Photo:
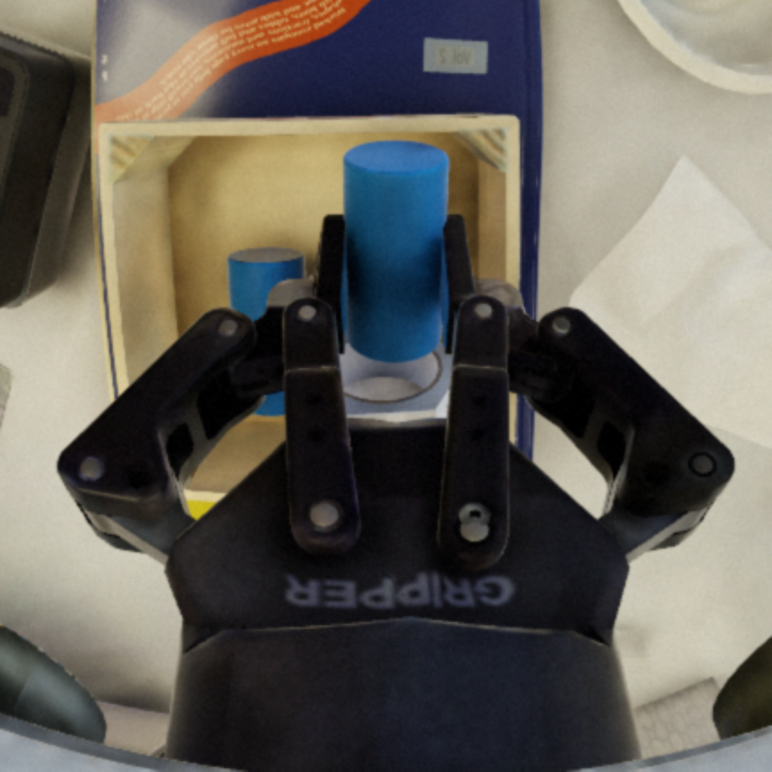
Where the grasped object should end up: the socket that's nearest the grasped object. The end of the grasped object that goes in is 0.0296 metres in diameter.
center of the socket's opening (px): (382, 366)
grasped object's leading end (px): (393, 336)
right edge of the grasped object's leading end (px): (441, 336)
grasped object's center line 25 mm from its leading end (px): (394, 267)
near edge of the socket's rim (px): (382, 400)
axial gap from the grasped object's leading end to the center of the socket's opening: 0.87 cm
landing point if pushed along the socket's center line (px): (393, 359)

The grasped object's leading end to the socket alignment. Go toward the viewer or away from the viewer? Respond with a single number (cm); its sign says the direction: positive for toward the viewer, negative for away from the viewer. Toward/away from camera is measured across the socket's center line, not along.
0.38

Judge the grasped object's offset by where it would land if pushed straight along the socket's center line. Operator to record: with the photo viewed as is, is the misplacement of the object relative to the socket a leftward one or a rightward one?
Rightward

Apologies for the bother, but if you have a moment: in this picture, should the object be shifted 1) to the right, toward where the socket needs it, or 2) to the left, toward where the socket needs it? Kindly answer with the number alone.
2
